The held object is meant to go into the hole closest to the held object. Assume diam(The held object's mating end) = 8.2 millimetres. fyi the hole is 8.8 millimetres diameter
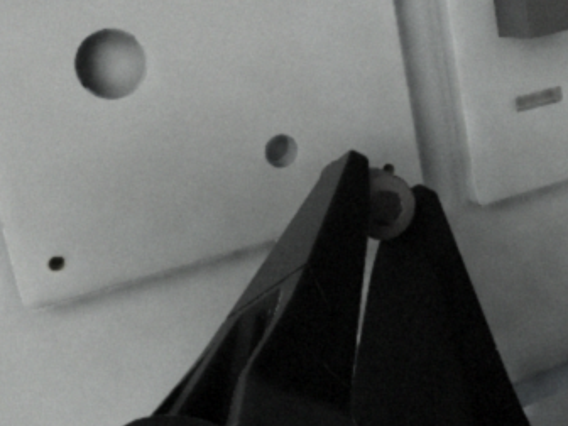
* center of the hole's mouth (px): (281, 151)
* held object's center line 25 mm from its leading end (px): (379, 204)
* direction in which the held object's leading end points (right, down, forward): [-0.32, -0.11, 0.94]
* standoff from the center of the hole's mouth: 31.5 mm
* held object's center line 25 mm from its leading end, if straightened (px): (379, 204)
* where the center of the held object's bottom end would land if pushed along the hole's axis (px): (297, 153)
